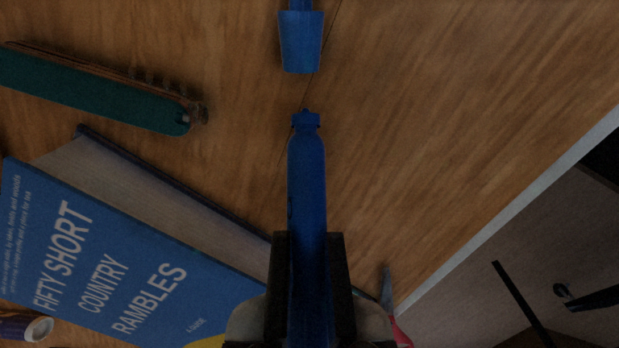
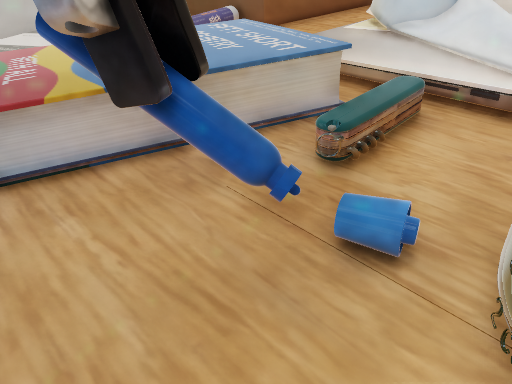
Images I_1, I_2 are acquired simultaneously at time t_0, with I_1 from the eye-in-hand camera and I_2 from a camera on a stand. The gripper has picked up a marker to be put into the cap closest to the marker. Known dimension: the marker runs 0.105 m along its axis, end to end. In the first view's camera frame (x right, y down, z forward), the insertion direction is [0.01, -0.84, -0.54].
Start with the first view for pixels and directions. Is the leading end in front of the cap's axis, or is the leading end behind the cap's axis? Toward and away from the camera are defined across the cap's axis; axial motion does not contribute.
In front

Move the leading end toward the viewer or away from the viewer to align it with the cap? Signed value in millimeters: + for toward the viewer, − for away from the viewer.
-7

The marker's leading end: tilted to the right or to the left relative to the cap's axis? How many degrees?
Left, 0.6°

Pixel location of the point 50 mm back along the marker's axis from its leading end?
[306, 222]

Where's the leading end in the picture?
[305, 107]

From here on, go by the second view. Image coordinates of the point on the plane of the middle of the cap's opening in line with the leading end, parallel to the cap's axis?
[339, 202]

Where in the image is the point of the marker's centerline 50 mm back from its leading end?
[182, 107]

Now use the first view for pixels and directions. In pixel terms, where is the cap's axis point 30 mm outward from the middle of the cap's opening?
[301, 135]

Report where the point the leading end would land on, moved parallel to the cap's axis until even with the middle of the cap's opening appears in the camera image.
[305, 73]

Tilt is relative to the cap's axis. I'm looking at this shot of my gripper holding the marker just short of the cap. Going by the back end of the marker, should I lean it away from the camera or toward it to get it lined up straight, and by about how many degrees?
Away from the camera, 32.1°

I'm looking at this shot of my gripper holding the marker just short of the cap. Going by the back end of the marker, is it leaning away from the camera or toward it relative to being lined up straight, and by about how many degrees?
Toward the camera, 32.1°

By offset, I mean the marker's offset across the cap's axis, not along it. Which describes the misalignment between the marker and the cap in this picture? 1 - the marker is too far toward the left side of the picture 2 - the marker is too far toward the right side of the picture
2

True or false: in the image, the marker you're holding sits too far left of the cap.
False

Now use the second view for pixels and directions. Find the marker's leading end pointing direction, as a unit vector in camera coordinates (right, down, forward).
[0.80, 0.59, -0.02]

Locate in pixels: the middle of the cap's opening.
[340, 214]

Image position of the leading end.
[299, 193]

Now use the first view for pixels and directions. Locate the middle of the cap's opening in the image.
[301, 70]
